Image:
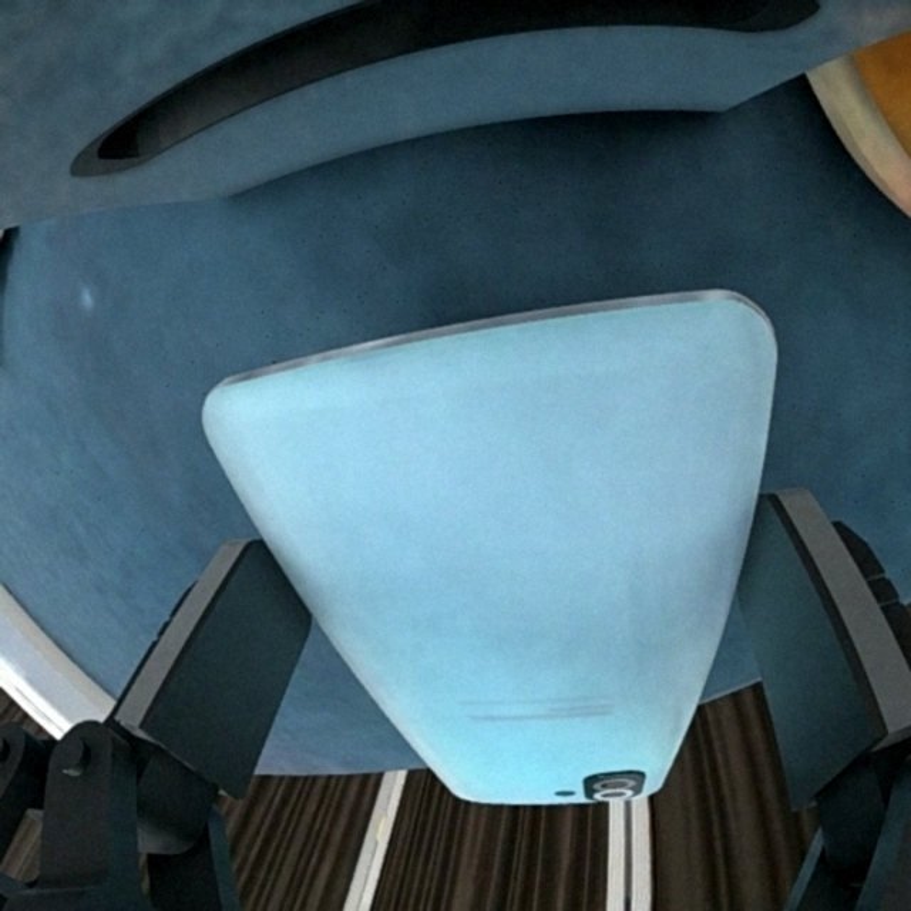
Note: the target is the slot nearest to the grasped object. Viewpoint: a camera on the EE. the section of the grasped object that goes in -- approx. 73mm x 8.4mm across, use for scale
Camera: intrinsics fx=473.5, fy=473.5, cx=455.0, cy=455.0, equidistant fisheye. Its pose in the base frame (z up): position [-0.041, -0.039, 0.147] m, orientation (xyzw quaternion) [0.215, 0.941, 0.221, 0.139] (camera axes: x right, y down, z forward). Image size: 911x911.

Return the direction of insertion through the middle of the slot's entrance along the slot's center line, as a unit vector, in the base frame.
[-0.32, -0.95, 0.00]
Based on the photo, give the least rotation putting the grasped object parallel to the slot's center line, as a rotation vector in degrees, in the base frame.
[6, -2, -3]
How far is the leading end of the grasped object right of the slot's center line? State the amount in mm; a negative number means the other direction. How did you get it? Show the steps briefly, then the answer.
Leading end at x=441, y=328, slot at x=381, y=33
Gap along the axis ≈ 33.0 mm
Pushed straight in, it lands at x=385, y=33
Its miss has a component of 3.5 px right
Scale that way ≈ 10.0 px/mm
Offset = 3.5 / 10.0 = 0.4 mm
So: 0.4
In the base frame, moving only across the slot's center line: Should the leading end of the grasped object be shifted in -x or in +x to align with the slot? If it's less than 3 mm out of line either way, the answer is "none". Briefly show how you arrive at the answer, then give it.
Move right ≈ -0.4 mm, along [-0.92, 0.31, -0.24]
Move away from the camera ≈ -0.3 mm, along [0.22, -0.07, -0.97]
x: -0.4 × -0.92 + -0.3 × 0.22 = 0.3 mm
So: none
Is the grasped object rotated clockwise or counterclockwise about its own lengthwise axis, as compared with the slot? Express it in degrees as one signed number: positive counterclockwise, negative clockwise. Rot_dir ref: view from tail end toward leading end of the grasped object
-1
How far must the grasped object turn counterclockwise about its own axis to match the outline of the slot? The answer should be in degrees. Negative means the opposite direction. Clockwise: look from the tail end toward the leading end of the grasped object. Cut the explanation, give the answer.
1
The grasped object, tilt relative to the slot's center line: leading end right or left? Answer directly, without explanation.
left
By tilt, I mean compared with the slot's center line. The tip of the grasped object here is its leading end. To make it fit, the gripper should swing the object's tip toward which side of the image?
Right
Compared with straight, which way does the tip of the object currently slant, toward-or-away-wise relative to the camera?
Toward the camera
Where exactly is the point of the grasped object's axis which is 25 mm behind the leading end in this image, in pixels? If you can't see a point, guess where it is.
x=489, y=509
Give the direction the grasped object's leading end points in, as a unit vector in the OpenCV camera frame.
[-0.24, -0.82, -0.52]
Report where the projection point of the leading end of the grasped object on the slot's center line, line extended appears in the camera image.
x=437, y=329
